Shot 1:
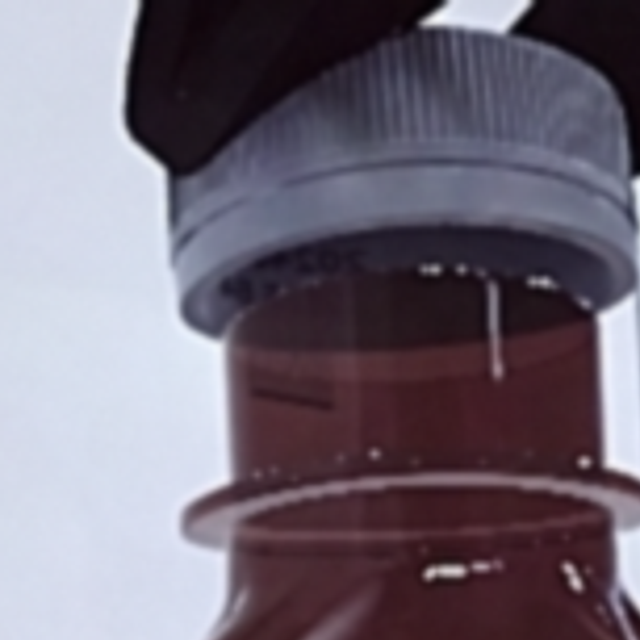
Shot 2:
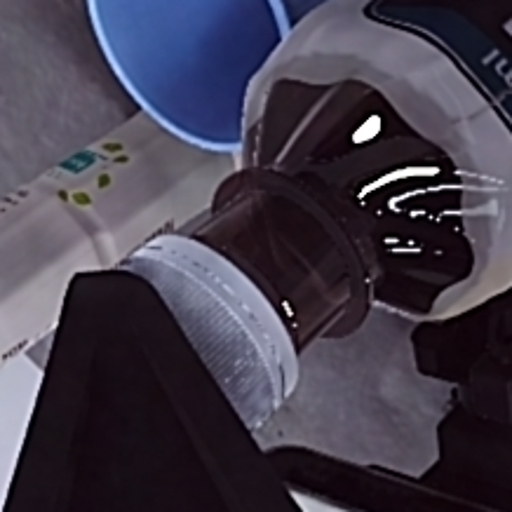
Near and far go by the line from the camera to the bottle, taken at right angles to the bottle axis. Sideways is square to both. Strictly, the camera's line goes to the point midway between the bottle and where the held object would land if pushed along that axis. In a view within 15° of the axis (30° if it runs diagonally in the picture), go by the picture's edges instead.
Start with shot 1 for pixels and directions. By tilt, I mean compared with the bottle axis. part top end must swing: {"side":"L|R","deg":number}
{"side":"R","deg":2}
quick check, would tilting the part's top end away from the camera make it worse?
no
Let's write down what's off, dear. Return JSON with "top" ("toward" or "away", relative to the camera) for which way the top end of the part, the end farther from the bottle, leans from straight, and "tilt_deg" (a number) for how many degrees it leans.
{"top": "toward", "tilt_deg": 3}
